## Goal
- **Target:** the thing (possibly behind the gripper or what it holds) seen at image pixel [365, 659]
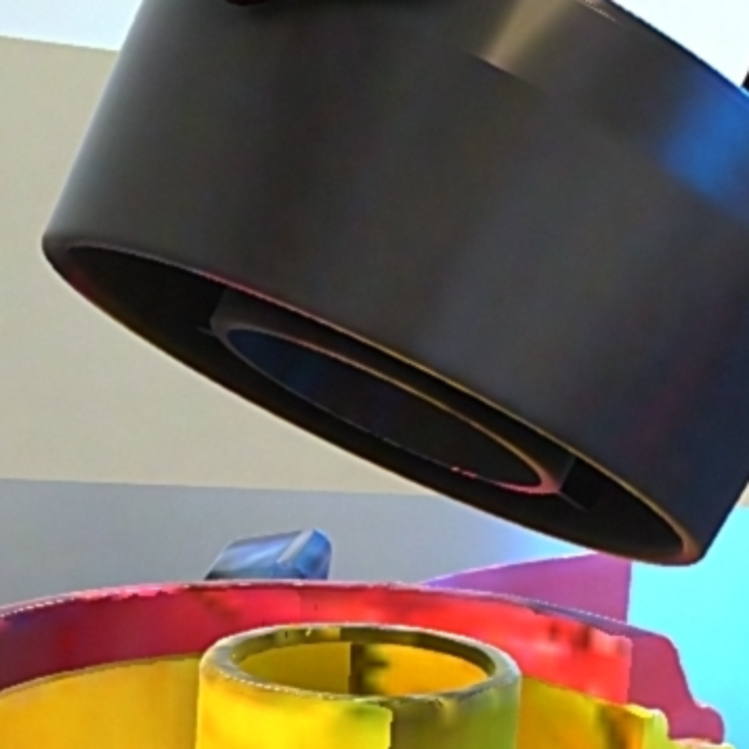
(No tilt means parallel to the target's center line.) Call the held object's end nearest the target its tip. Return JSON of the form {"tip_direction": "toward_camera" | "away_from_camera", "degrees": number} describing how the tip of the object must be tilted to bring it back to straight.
{"tip_direction": "away_from_camera", "degrees": 18}
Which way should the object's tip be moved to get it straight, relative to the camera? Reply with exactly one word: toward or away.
away
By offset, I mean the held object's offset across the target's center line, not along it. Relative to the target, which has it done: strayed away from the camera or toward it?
toward
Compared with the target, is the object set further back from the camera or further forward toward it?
Further forward
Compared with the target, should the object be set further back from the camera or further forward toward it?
Further back
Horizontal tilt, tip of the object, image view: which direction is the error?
Left
